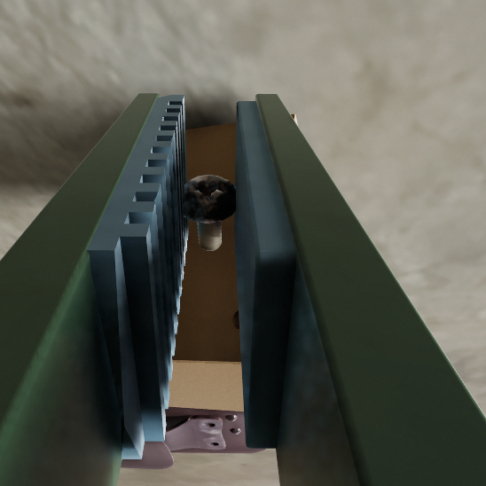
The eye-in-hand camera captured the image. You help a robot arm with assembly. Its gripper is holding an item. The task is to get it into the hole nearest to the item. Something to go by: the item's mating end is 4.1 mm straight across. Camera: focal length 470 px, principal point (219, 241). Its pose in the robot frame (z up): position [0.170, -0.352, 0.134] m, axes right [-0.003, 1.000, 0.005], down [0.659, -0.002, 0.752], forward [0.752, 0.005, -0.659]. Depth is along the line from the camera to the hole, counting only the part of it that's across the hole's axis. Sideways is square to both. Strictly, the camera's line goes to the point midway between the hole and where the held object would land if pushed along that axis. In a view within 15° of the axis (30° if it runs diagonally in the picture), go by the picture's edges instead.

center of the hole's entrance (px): (245, 318)
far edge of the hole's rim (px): (240, 308)
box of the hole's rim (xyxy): [232, 307, 257, 330]
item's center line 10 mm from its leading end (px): (208, 203)
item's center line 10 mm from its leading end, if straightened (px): (191, 205)
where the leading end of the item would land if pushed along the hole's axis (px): (243, 312)

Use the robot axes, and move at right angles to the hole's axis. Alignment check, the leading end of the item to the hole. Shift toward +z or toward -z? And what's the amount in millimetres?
+z, 1.6 mm

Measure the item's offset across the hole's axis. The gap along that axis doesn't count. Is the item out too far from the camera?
Yes

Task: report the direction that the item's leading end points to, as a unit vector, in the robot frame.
[1.00, 0.02, 0.00]

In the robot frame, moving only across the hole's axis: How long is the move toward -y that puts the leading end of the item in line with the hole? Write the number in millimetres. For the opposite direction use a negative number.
-0.2

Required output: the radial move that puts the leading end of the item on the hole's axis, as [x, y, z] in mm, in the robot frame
[0.0, 0.2, 1.6]

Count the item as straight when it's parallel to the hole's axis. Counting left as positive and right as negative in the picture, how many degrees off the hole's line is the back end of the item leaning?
-15°

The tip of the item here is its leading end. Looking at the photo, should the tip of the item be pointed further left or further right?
It should be pointed further right.
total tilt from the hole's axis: 16°
